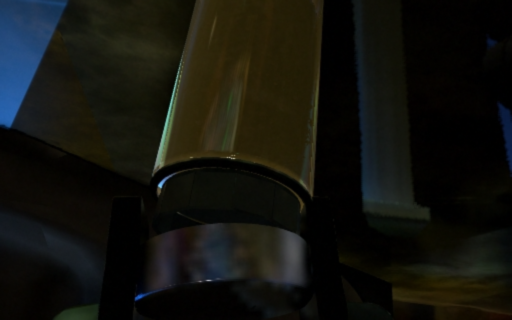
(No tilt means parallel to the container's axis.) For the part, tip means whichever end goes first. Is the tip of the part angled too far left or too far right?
Too far left
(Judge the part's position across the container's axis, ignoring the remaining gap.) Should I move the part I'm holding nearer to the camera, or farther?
I should move it nearer.
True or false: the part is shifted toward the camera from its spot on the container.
False
